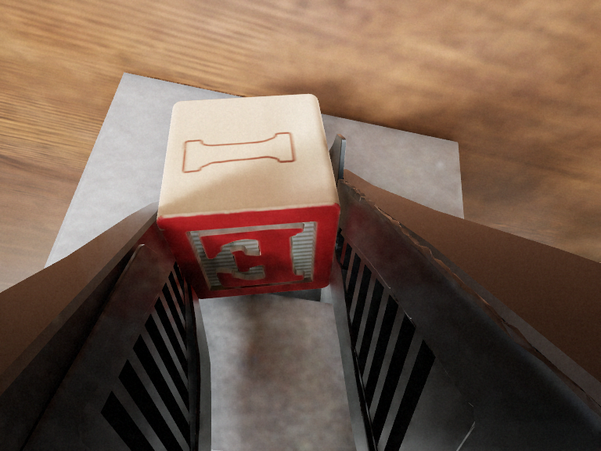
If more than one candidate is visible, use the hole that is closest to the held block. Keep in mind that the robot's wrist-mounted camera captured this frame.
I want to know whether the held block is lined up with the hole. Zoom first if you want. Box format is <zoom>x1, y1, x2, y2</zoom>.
<zoom>70, 80, 420, 430</zoom>
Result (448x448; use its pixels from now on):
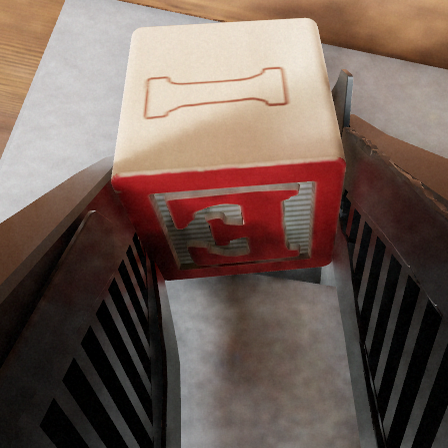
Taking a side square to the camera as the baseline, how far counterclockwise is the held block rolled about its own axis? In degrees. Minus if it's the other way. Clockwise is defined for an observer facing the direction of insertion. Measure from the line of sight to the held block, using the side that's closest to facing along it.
-4
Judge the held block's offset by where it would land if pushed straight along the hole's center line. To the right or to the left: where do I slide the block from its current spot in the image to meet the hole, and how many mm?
To the right, 4.5 mm
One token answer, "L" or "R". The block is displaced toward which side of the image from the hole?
L
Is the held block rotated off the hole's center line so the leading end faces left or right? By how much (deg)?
right, 12 degrees
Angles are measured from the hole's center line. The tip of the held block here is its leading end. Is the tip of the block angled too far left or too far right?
Too far right
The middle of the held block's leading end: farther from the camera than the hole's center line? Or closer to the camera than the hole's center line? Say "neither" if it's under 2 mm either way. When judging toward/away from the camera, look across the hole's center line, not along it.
closer
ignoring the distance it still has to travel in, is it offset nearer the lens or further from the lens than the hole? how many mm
nearer the lens, 4.9 mm
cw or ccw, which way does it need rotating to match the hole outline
cw
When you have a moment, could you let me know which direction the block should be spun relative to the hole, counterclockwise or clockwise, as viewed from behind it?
Clockwise
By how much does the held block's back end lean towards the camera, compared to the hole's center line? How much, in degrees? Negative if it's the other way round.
-10
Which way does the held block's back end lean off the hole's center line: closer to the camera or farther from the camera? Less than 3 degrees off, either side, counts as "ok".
farther
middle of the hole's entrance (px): (267, 199)
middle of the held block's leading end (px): (243, 203)
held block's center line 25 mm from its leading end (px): (230, 109)
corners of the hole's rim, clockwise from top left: (204, 119), (347, 146), (337, 286), (173, 261)
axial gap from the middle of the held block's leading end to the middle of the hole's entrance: 6.3 mm
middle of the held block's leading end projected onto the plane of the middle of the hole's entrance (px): (240, 214)
